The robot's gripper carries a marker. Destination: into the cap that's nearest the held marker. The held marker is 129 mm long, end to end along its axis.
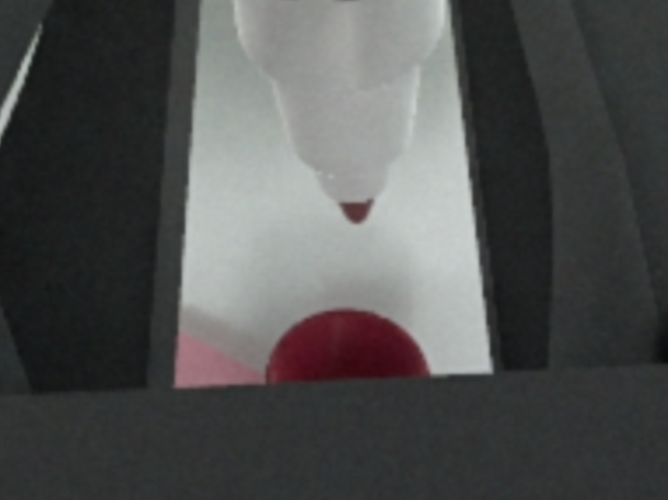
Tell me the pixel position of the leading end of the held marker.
(357, 222)
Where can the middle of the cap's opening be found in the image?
(348, 377)
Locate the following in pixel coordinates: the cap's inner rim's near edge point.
(342, 445)
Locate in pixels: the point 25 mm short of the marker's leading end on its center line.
(341, 19)
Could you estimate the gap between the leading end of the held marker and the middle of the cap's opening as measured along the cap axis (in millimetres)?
20 mm
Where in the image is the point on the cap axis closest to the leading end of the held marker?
(358, 240)
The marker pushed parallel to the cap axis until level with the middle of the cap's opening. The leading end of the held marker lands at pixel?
(347, 359)
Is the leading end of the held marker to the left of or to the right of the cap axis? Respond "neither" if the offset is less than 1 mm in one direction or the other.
neither
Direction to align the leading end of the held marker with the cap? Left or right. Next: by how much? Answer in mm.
0 mm
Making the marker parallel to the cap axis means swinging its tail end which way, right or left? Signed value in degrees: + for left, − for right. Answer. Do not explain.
-5.7
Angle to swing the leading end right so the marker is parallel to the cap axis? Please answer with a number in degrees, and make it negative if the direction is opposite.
-5.7
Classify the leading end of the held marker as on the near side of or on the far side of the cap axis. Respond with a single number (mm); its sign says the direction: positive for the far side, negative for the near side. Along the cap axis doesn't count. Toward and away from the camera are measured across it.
2
